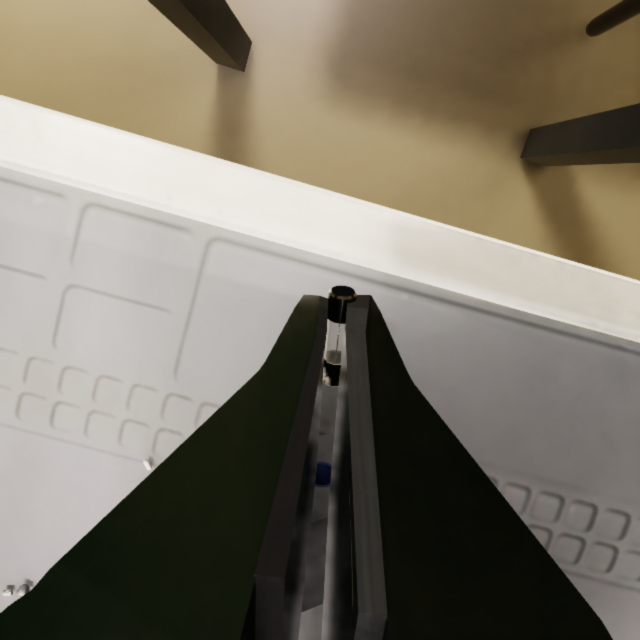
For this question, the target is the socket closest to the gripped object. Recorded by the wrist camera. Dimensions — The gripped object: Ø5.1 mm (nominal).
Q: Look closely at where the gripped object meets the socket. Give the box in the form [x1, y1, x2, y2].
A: [180, 260, 460, 540]
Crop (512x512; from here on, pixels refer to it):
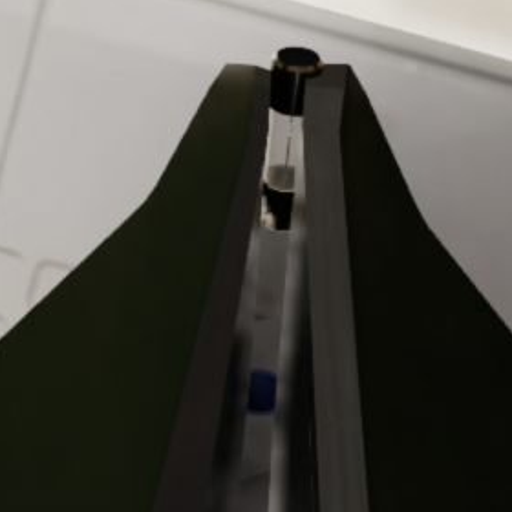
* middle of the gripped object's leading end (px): (280, 219)
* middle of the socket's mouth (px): (258, 391)
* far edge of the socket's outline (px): (260, 373)
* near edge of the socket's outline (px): (256, 411)
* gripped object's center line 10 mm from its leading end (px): (289, 139)
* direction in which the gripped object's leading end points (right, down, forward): [-0.08, 0.87, 0.50]
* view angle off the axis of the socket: 43°
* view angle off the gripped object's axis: 55°
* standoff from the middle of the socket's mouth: 26 mm
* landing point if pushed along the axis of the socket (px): (261, 392)
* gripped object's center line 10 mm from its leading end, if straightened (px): (289, 142)

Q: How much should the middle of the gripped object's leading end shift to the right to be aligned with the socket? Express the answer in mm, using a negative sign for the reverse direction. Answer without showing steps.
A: 0

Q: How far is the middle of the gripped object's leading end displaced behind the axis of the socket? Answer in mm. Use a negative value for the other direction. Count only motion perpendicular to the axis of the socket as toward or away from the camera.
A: 0

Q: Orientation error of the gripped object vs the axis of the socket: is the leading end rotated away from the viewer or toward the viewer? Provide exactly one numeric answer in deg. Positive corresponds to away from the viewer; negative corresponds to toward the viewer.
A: -4

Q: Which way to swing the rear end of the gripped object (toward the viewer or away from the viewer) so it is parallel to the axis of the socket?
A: toward
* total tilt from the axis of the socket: 4°
